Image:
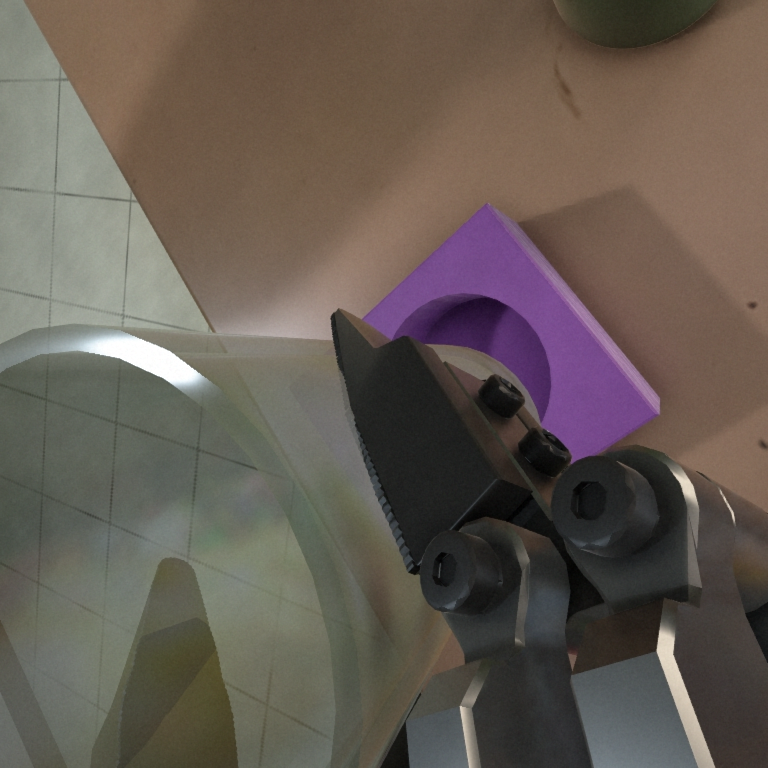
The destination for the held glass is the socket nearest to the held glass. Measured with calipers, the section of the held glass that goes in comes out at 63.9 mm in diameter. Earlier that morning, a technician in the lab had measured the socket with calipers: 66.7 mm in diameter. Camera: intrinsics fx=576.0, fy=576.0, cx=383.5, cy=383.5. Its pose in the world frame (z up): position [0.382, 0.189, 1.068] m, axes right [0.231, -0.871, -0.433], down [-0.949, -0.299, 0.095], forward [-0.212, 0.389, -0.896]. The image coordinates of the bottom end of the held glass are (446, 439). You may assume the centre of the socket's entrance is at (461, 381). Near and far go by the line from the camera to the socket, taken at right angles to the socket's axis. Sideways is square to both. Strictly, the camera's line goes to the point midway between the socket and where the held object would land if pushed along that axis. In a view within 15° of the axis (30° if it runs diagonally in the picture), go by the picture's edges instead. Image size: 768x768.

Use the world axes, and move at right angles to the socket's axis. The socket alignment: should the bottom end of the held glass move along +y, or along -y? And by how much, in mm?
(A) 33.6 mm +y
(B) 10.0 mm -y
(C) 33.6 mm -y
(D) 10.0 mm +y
D
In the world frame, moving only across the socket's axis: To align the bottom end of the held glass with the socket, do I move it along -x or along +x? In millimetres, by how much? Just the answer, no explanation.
+x, 13.7 mm
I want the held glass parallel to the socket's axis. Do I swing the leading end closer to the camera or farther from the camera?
closer
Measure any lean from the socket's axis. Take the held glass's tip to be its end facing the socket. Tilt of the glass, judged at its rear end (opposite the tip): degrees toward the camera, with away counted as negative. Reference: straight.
2°
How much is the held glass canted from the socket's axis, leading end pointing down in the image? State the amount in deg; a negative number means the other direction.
0
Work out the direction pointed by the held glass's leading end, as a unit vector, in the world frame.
[-0.02, 0.02, -1.00]
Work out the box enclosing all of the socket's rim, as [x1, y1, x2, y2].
[382, 293, 551, 466]
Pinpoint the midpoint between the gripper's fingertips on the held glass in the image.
(252, 444)
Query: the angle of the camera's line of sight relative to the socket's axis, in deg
19°
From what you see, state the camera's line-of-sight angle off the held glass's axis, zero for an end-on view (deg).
21°
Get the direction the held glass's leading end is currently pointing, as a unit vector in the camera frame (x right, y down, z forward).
[0.41, -0.08, 0.91]
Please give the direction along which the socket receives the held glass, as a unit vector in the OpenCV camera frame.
[0.43, -0.09, 0.90]
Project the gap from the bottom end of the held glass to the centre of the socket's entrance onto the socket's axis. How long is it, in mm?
33.7 mm
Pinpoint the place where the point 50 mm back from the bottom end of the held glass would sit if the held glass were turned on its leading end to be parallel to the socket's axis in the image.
(380, 475)
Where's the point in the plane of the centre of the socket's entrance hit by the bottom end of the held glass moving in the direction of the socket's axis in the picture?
(476, 423)
